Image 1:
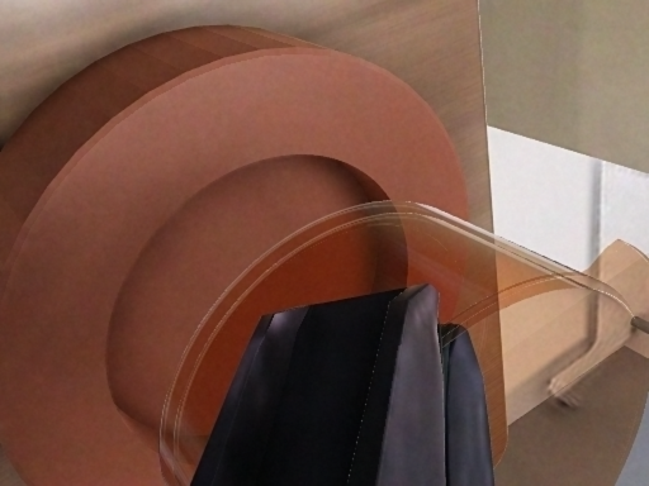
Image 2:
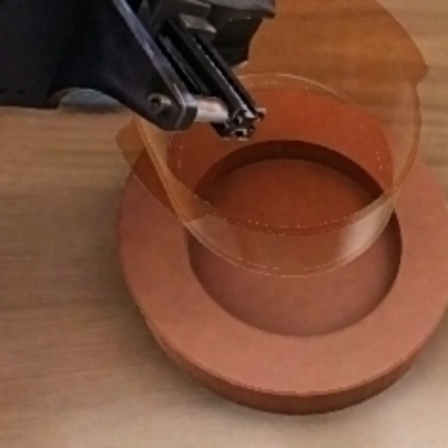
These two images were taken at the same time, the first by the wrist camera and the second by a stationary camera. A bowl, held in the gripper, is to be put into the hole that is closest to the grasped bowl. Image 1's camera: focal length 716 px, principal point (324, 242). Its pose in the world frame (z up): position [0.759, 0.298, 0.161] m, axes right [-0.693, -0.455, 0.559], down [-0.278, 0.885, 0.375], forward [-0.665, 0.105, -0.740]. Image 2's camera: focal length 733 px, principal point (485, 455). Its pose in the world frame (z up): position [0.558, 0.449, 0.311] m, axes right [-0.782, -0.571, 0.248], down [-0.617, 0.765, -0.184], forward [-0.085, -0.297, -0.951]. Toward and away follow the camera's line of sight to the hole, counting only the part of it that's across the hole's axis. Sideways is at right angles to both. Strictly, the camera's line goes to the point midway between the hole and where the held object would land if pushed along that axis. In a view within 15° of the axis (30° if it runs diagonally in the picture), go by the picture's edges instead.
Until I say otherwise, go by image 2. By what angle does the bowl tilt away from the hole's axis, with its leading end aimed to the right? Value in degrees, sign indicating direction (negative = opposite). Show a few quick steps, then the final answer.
Leading end at (284, 172)
30 mm back along its center line: (282, 120)
If it were straight, that would be at (282, 118)
The difference has a component of 0.3 px to the left
At about 3.34 px/mm, that's 0.3 / 3.34 = 0.1 mm
Its rear end leans asin(0.1 / 30) = 0° that way
Answer: 0

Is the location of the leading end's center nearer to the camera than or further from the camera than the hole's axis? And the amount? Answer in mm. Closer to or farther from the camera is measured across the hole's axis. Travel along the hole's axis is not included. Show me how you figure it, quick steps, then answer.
Image 2: leading end at (284, 172), hole at (296, 236)
Image 1: leading end at (341, 381), hole at (275, 319)
Let g be the gap along the axis, d the offset away from image 2's camera, and s the offset to the right in image 2
s ≈ -4.2 mm
In image 2 it looks 21.3 mm out along the axis: 0.45 g + 0.89 d + 0.01 s = 21.3
In image 1 it looks 18.1 mm out along the axis: 0.68 g - 0.63 d + 0.38 s = 18.1
Solving: g = 34.9 mm, d = 6.4 mm
Answer: further, 6.4 mm

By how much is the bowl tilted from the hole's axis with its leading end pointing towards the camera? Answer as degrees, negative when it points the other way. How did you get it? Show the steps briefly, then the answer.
If it were straight, the bowl would be seen about 31° from end-on
It's seen about 30° from end-on
Its rear end leans 31 - 30 = 1° nearer to the camera, so its leading end points further from the camera
Answer: -1
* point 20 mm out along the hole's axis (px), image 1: (320, 360)
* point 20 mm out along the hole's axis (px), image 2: (296, 210)
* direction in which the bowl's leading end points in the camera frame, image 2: [-0.25, 0.16, 0.96]
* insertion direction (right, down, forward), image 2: [-0.25, 0.18, 0.95]
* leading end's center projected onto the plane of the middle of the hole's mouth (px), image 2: (285, 220)
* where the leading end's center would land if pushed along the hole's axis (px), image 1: (256, 305)
